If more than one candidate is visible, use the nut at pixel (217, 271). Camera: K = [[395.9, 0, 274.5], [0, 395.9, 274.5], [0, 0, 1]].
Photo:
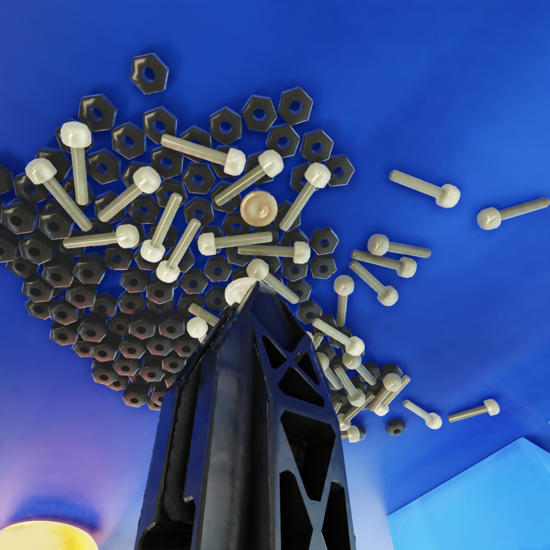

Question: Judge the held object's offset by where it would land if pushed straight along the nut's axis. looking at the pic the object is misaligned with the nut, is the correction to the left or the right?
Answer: to the left
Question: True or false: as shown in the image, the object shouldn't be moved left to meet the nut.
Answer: False
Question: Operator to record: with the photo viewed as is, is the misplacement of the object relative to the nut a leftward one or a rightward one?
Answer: Rightward
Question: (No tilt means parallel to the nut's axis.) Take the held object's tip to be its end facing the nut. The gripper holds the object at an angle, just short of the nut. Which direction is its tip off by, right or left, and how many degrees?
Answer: Left, 5 degrees
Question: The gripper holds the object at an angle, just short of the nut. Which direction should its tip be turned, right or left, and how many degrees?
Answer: Right, 5 degrees
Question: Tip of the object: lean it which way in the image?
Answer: Right
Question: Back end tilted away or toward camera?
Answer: away
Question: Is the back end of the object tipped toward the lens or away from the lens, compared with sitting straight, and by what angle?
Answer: Away from the lens, 14°
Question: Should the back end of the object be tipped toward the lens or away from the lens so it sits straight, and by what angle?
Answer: Toward the lens, 14°
